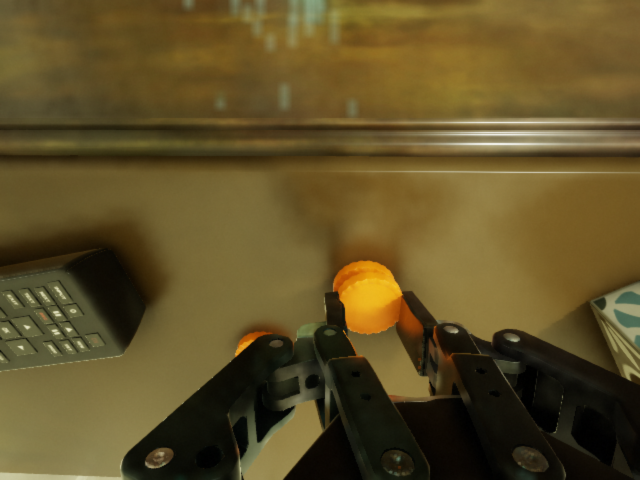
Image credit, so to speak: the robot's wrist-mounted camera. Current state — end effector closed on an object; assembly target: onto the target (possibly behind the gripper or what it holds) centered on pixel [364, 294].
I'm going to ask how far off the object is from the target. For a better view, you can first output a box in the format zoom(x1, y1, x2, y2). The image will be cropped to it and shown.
zoom(330, 220, 450, 340)
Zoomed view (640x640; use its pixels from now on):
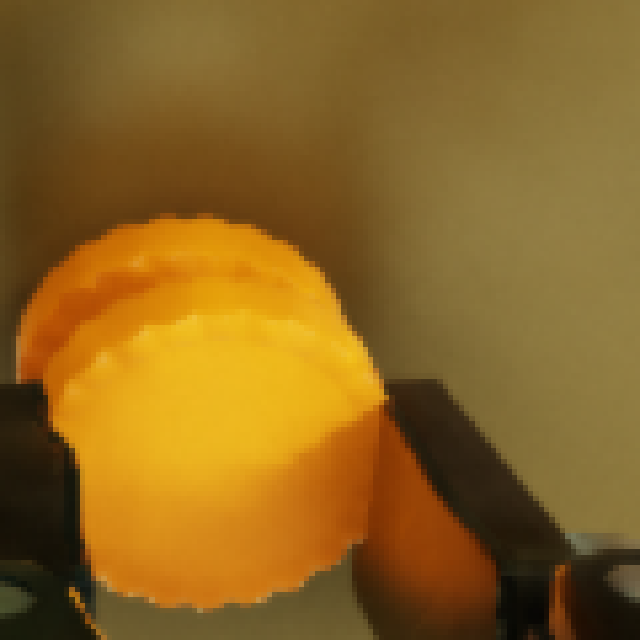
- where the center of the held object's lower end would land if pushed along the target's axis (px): [198, 376]
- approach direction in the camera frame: [0.04, -0.49, 0.87]
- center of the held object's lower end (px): [204, 423]
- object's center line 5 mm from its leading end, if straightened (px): [208, 460]

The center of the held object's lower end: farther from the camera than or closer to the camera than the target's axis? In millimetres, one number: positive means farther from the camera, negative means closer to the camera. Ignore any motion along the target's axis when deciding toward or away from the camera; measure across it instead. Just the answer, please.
-2.2

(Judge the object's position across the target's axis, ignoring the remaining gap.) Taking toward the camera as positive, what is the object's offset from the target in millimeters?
2.2 mm
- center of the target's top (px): [185, 395]
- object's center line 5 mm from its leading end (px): [212, 458]

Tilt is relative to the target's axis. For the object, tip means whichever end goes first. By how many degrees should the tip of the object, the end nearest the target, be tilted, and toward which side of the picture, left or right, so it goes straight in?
4° to the right

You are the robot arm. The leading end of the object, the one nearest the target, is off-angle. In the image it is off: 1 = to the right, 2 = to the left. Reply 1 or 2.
2
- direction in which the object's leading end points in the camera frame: [-0.03, -0.45, 0.89]
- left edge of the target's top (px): [16, 413]
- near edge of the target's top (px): [168, 254]
